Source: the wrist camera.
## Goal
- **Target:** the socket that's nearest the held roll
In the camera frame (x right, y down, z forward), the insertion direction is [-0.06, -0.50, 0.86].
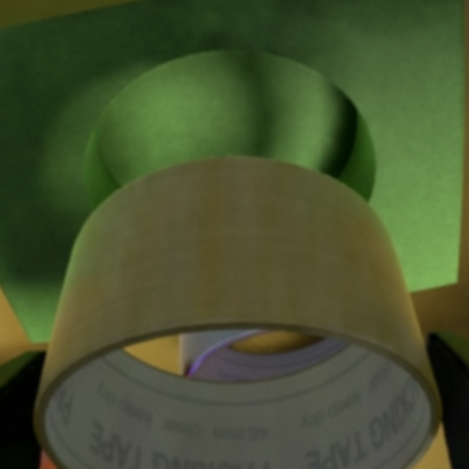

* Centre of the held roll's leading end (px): [234, 290]
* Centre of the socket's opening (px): [230, 184]
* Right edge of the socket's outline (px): [375, 176]
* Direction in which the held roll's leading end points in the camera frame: [-0.04, -0.50, 0.87]
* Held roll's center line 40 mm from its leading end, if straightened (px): [242, 430]
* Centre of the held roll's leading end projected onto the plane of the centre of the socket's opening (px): [230, 204]
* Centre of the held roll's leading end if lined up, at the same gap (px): [235, 269]
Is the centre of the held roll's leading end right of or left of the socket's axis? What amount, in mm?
Left, 0.5 mm
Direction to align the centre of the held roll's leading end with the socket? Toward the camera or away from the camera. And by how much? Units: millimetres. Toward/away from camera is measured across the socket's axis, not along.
Toward, 7.1 mm
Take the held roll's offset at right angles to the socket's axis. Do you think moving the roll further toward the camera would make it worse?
No
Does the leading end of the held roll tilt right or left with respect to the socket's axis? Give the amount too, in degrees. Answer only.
Right, 1°
